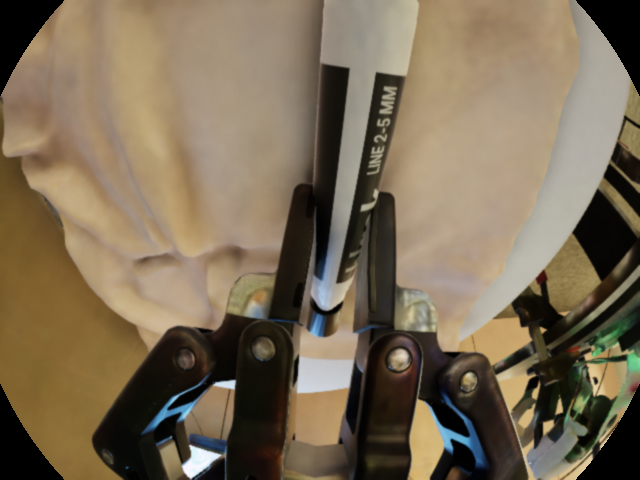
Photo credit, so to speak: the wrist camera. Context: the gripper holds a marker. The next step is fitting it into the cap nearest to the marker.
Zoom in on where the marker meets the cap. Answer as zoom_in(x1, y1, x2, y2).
zoom_in(280, 240, 390, 350)
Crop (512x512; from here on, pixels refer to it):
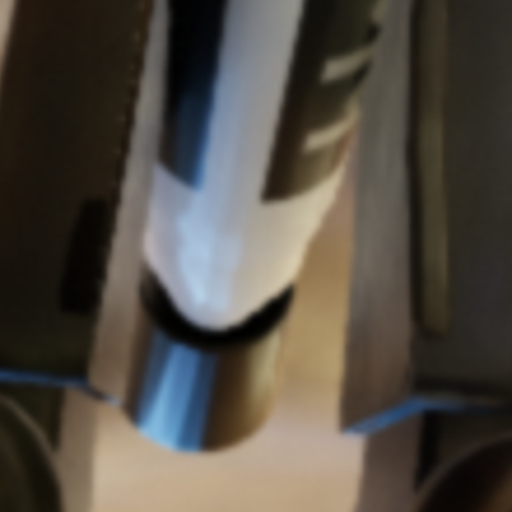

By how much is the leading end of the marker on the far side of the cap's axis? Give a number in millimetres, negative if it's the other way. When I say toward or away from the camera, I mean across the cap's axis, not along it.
-1.8

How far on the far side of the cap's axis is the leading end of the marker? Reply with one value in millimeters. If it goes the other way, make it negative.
-1.8
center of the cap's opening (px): [216, 278]
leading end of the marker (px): [214, 292]
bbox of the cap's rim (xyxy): [141, 216, 290, 344]
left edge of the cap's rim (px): [143, 264]
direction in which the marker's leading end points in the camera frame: [-0.07, 0.69, 0.72]
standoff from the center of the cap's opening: 0.5 mm
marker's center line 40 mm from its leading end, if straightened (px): [270, 5]
